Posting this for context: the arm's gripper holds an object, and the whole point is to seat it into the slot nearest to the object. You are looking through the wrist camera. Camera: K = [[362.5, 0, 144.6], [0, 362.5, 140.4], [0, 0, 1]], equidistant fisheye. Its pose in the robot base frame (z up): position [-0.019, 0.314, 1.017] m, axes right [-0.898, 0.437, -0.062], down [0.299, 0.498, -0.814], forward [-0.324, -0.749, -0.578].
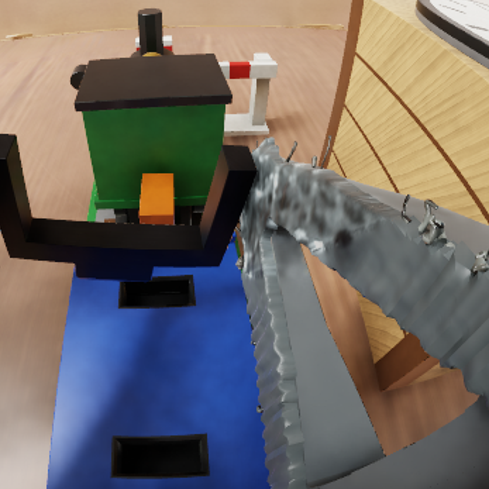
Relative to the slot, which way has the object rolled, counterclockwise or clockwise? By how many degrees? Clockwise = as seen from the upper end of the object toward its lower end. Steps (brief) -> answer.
Across its lower end, its midline runs from (79, 269) to (149, 272)
Matched to the slot, that would run from (79, 268) to (149, 273)
So it's rolled about 1° counterclockwise
Answer: counterclockwise, 1°

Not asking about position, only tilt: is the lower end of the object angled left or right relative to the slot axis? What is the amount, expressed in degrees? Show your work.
Lower end at (114, 271)
30 mm back along its center line: (116, 198)
If it were straight, that would be at (97, 193)
The difference has a component of 18.5 px right
At about 4.62 px/mm, that's 18.5 / 4.62 = 4.0 mm
Its upper end leans asin(4.0 / 30) = 8° that way, so its lower end points left
Answer: left, 8°

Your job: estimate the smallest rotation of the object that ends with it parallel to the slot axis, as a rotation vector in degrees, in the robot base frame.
[6, 6, 0]

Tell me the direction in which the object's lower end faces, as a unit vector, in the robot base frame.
[0.11, -0.10, -0.99]

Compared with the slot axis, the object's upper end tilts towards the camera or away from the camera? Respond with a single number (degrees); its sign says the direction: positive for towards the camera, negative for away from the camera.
4

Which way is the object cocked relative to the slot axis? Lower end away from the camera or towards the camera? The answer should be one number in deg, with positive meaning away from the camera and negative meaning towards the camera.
4

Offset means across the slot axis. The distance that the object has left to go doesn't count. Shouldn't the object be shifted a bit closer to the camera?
No

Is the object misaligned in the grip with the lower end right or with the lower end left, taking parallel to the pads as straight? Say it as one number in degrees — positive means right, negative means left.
1

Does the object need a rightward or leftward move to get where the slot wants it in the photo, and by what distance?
Rightward, 11.4 mm

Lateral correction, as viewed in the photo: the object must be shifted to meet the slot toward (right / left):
Right

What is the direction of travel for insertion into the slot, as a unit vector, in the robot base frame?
[0.00, 0.00, -1.00]
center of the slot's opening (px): (156, 291)
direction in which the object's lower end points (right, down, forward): [-0.08, 0.79, 0.61]
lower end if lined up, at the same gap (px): (154, 260)
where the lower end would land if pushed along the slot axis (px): (121, 301)
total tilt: 8°
